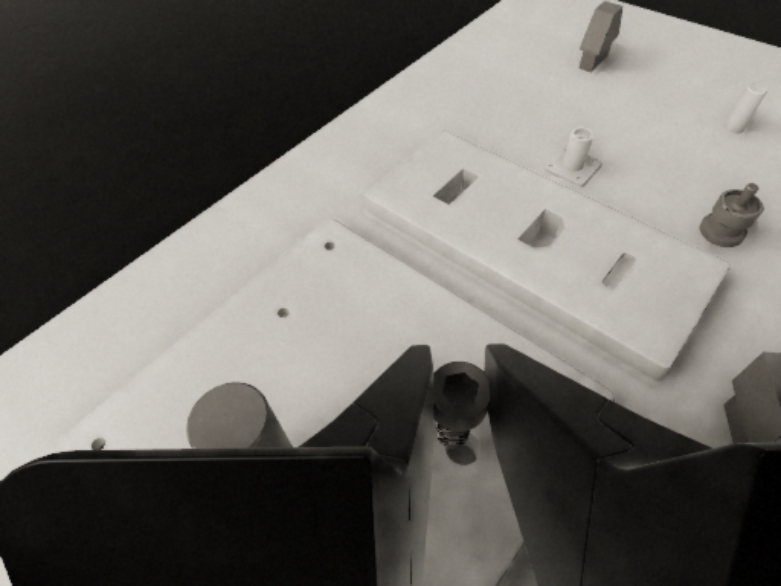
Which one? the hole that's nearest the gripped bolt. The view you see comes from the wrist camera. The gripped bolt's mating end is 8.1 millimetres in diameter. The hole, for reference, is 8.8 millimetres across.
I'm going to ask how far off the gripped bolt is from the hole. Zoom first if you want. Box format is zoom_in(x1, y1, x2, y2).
zoom_in(370, 340, 530, 500)
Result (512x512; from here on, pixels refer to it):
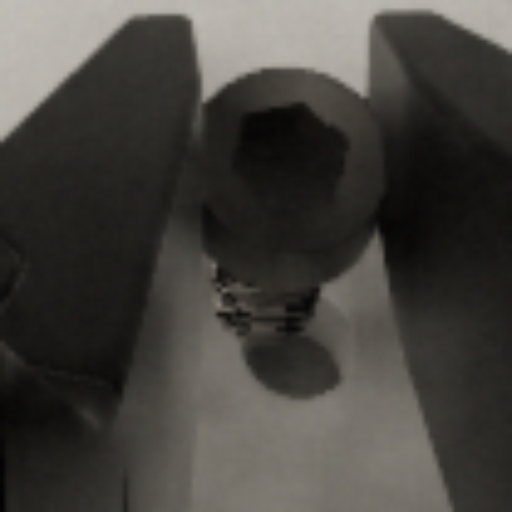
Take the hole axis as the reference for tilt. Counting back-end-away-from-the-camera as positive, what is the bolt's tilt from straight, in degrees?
-3 degrees
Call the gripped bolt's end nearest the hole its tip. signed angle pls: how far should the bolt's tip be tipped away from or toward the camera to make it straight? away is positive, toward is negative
-3°
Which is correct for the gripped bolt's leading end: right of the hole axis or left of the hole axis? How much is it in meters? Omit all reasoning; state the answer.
Left, 0.0034 m
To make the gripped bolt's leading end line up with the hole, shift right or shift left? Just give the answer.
Right
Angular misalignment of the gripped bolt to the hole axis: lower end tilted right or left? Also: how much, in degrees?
Left, 1°
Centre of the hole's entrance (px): (298, 342)
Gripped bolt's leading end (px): (262, 294)
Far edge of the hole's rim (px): (307, 290)
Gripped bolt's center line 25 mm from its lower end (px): (286, 174)
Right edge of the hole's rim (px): (353, 354)
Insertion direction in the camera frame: [0.04, 0.59, 0.81]
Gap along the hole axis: 0.0091 m
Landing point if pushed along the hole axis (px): (256, 335)
